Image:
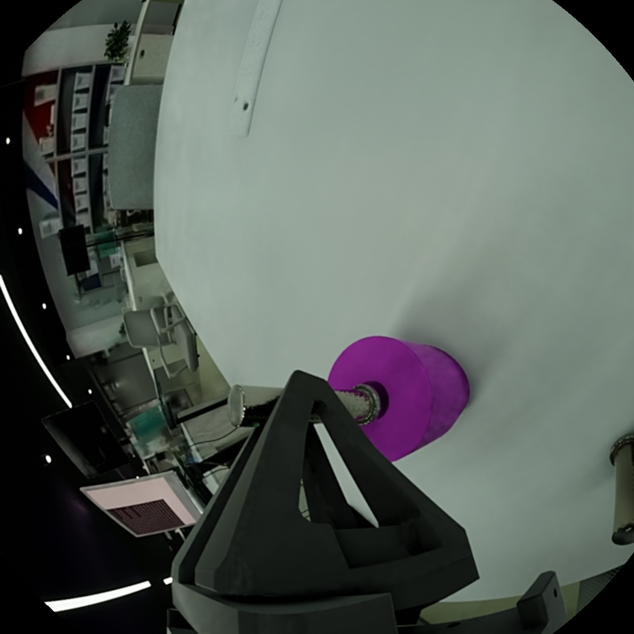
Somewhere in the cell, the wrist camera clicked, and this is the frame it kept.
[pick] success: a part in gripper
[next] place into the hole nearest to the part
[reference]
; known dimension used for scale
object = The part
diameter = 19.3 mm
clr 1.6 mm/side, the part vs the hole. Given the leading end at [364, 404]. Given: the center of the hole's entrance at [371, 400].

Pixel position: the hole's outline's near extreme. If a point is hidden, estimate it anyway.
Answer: [388, 398]
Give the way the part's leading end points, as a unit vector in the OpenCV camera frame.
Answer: [0.76, 0.19, 0.62]
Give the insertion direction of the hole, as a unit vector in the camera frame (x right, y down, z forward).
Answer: [0.72, 0.17, 0.67]
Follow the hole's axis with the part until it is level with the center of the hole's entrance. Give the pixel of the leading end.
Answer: [384, 402]
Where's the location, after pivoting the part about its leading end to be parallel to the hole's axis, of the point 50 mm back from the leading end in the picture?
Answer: [277, 412]
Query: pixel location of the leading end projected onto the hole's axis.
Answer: [350, 403]
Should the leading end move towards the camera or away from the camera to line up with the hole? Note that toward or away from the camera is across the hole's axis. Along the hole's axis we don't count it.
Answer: Away
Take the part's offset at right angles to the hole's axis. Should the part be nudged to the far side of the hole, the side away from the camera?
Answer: Yes
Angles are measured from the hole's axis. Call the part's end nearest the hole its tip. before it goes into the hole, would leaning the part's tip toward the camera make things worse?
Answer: yes
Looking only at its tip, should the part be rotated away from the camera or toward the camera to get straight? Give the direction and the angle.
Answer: Away from the camera, 3°
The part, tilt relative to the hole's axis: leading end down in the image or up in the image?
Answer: Down
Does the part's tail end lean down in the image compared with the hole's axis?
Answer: No
